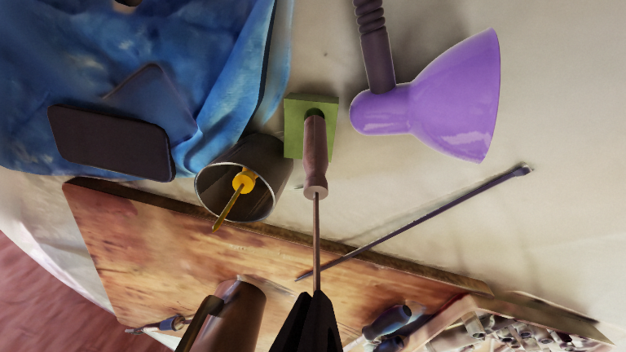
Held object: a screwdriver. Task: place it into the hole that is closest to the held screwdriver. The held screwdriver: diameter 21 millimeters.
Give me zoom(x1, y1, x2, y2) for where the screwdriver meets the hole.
zoom(250, 80, 360, 190)
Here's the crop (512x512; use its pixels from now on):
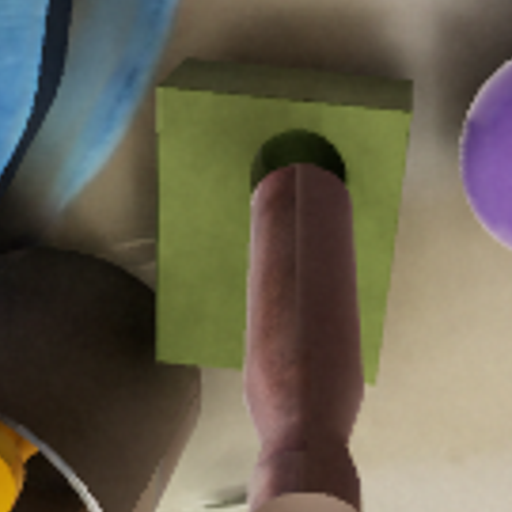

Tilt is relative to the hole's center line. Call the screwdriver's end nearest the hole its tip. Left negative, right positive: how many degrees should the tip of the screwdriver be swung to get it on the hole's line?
10°

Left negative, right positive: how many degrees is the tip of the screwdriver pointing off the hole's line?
-10°

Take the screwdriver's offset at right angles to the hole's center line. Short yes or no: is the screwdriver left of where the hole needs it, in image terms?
No

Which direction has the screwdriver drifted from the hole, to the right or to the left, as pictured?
It has drifted to the right.

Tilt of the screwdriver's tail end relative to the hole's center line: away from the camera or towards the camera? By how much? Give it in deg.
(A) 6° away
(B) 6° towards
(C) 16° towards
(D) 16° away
D
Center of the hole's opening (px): [298, 179]
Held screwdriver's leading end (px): [301, 196]
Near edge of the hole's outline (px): [313, 132]
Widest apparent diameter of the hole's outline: 98 px
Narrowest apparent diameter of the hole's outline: 95 px
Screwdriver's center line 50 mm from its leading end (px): [303, 361]
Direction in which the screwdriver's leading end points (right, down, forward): [0.00, -0.75, 0.66]
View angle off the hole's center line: 17°
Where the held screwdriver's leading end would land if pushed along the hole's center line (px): [306, 179]
